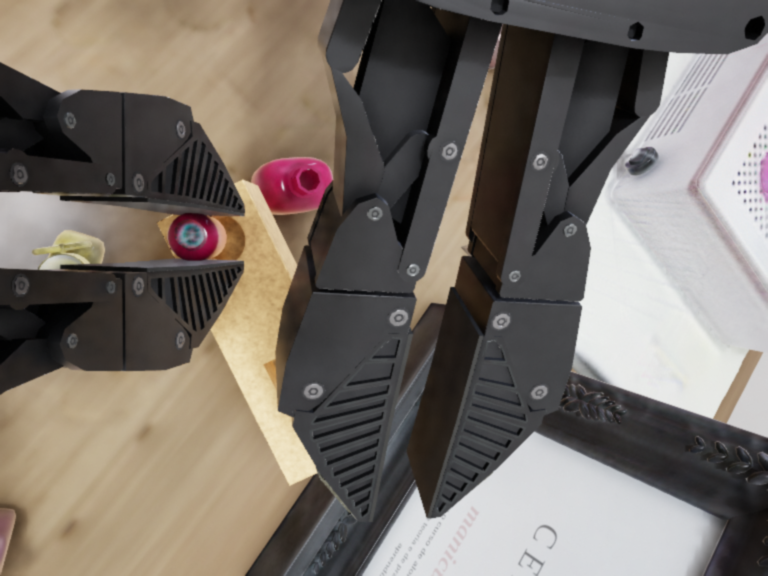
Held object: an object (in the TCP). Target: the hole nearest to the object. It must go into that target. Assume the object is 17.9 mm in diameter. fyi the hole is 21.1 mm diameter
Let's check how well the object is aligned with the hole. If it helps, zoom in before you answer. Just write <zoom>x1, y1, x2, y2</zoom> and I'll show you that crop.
<zoom>140, 150, 290, 300</zoom>
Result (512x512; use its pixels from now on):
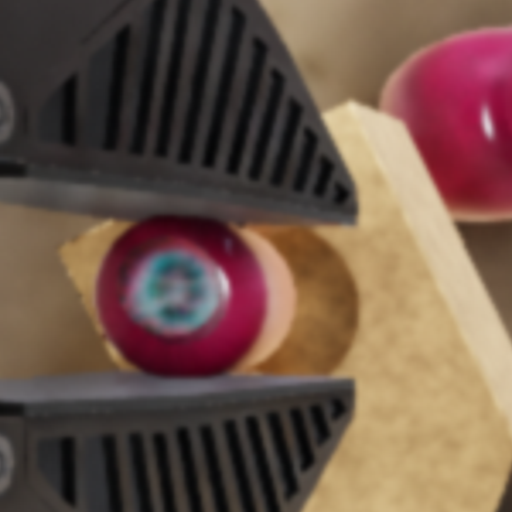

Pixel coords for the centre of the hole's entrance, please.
[274, 308]

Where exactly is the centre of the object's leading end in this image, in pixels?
[219, 298]

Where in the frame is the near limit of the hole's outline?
[360, 310]

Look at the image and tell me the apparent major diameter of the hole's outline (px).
174 px

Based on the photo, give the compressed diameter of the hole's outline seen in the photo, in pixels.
168 px

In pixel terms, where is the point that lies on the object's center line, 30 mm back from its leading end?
[185, 297]

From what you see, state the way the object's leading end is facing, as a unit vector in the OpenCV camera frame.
[-0.20, -0.08, 0.98]

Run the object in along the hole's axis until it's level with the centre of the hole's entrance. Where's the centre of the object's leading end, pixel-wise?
[234, 298]

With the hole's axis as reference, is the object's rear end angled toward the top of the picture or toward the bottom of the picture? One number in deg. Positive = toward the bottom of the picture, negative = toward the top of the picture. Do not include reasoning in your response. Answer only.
0

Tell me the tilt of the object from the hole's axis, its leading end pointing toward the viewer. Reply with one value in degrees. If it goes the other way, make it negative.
-13

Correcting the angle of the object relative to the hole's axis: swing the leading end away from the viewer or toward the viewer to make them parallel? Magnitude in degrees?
Toward, 13 deg

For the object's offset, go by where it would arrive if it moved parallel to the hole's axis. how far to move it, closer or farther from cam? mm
closer, 5.0 mm

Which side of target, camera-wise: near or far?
Far.

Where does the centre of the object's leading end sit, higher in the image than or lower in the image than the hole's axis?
Higher
